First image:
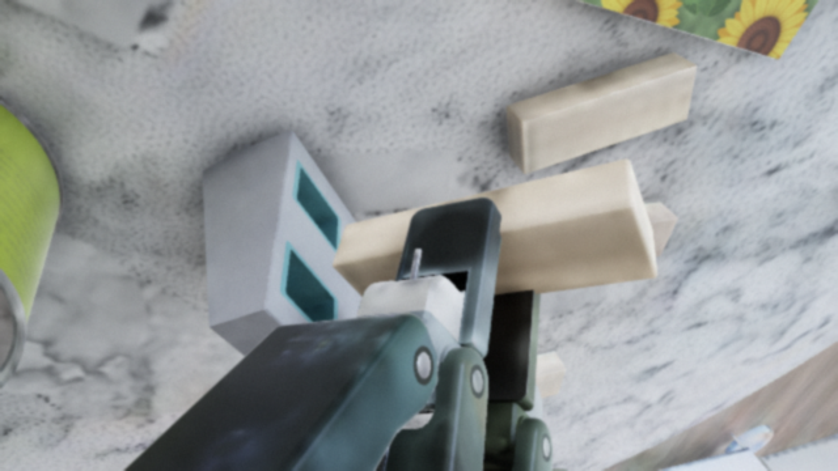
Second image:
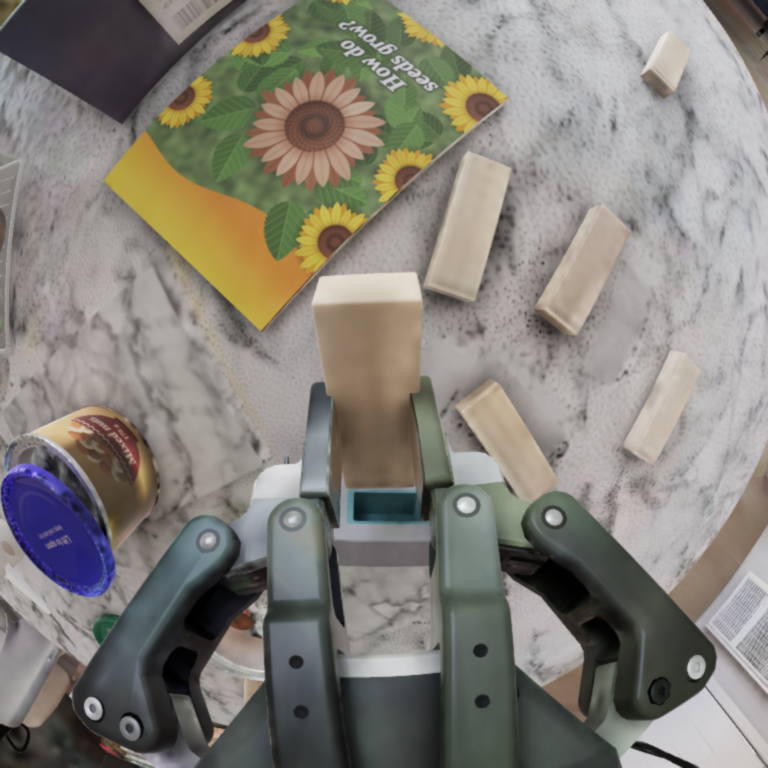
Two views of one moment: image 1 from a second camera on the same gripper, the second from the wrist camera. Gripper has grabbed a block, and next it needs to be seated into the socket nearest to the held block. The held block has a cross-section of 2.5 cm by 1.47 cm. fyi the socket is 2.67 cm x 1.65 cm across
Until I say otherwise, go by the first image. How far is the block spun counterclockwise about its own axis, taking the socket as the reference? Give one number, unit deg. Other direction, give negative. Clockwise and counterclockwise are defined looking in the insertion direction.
-1.5
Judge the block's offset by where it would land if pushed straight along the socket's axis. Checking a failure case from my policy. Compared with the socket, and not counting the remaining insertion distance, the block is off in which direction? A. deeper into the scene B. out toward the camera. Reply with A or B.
B
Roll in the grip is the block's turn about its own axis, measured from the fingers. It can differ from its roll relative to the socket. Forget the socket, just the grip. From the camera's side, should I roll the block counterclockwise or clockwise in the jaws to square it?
counterclockwise
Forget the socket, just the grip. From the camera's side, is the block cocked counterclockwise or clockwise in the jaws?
clockwise
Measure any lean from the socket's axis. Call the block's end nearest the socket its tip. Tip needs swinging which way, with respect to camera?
Toward the camera.
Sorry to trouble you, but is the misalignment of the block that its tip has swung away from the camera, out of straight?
Yes
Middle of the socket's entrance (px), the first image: [312, 296]
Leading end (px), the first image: [362, 271]
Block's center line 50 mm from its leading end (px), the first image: [532, 240]
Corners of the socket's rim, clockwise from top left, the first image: [290, 248], [334, 299], [332, 342], [285, 293]
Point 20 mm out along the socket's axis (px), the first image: [373, 276]
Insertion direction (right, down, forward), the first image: [-0.93, 0.31, 0.22]
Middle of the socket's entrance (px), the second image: [386, 506]
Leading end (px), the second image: [379, 472]
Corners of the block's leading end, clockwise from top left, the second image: [347, 457], [412, 455], [414, 488], [345, 490]
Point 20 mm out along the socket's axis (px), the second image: [390, 468]
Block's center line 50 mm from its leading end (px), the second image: [372, 368]
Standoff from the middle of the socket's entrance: 18.4 mm
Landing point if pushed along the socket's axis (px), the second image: [376, 507]
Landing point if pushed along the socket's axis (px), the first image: [305, 289]
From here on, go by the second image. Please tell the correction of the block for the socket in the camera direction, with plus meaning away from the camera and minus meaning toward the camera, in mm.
+0.9 mm
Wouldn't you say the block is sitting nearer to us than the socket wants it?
Yes
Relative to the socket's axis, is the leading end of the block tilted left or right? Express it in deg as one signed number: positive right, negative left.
4.8
